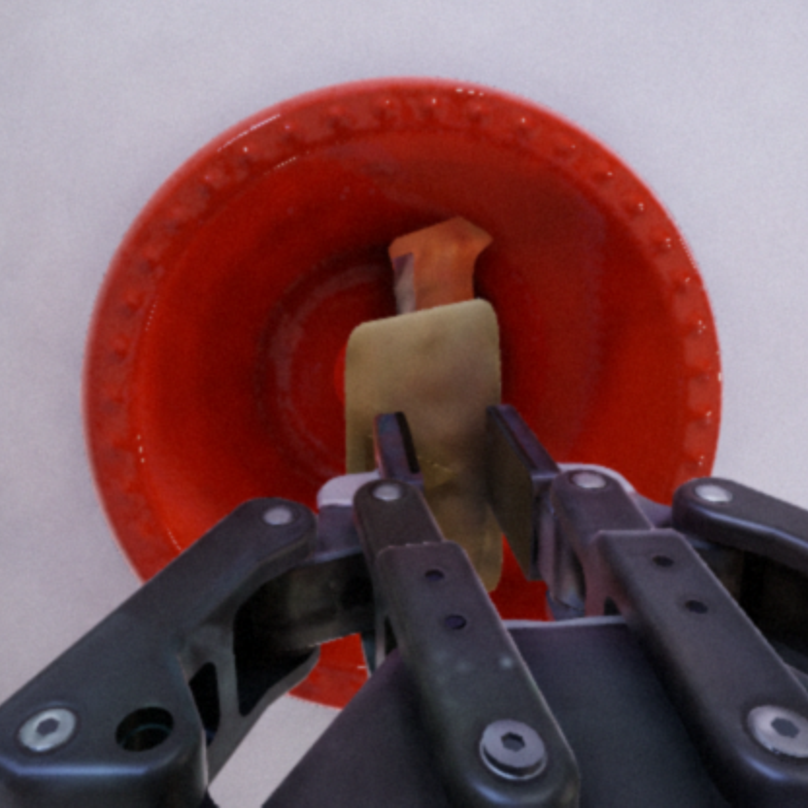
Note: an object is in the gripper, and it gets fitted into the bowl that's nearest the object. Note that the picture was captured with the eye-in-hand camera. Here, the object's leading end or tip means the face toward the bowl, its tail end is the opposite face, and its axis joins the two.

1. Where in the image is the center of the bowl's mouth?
(414, 404)
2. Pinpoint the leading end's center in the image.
(423, 449)
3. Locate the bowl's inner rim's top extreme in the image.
(416, 127)
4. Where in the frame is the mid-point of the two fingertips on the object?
(440, 454)
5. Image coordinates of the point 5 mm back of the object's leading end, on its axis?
(428, 456)
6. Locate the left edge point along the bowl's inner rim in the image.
(136, 408)
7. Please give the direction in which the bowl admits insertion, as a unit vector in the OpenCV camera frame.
[-0.07, -0.07, 1.00]
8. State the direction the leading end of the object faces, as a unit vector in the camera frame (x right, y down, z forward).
[-0.08, -0.09, 0.99]
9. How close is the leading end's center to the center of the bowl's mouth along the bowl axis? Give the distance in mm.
1.0 mm
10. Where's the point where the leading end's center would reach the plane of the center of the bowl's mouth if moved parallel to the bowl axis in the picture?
(422, 448)
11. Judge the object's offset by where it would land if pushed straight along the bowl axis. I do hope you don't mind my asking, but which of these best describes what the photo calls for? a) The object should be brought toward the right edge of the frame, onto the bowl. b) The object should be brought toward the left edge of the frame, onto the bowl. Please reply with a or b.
b
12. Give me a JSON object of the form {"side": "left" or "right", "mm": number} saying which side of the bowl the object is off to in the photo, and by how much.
{"side": "right", "mm": 2.0}
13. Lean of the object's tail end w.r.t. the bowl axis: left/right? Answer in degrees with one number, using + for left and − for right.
-1
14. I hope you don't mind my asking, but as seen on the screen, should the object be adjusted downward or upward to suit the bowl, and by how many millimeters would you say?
Upward, 10.2 mm
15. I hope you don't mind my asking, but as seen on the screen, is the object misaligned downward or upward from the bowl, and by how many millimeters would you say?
Downward, 10.2 mm
